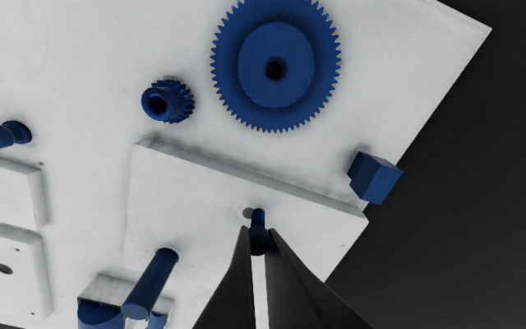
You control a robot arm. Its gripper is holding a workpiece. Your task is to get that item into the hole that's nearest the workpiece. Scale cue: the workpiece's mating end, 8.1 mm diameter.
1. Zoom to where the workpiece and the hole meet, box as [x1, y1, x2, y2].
[210, 180, 310, 280]
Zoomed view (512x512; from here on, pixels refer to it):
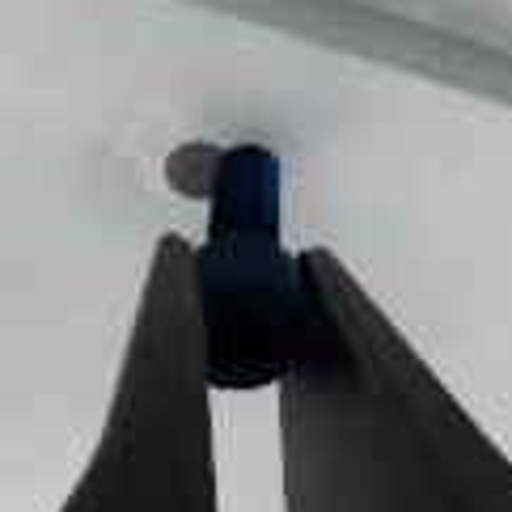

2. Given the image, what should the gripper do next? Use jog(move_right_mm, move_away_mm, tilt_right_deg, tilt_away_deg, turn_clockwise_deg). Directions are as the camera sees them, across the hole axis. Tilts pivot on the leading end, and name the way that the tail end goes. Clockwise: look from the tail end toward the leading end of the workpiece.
jog(-5.8, 2.3, 0, 5, 0)

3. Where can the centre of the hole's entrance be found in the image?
[200, 171]

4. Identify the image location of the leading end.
[247, 170]

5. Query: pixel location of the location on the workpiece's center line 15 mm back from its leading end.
[242, 250]

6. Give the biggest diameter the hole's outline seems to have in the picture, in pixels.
72

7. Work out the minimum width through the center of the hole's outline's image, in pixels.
57

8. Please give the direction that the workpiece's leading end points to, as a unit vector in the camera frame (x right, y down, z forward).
[0.01, -0.33, 0.94]

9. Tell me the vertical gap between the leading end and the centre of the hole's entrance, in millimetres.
1.7

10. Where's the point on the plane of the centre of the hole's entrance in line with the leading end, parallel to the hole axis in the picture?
[248, 161]
